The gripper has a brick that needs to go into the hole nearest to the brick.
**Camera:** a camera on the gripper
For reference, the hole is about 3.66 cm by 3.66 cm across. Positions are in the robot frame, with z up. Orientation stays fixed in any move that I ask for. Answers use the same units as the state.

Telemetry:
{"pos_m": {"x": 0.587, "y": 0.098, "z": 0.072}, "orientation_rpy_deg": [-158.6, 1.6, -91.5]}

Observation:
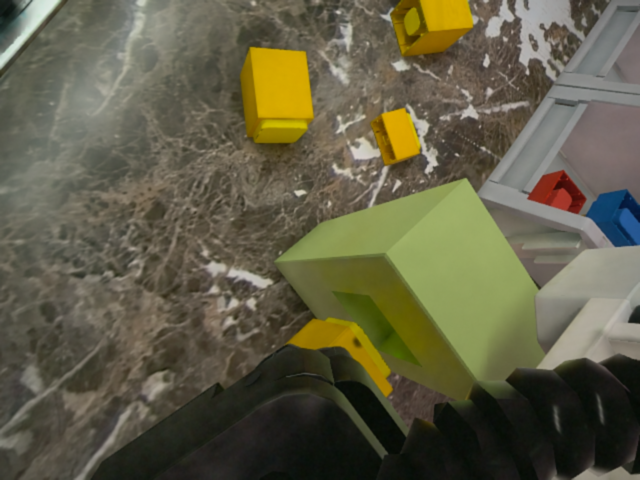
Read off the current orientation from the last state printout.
[-158.6, 1.6, -91.5]
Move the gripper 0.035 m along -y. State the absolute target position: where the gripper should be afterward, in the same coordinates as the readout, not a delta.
{"x": 0.587, "y": 0.063, "z": 0.072}
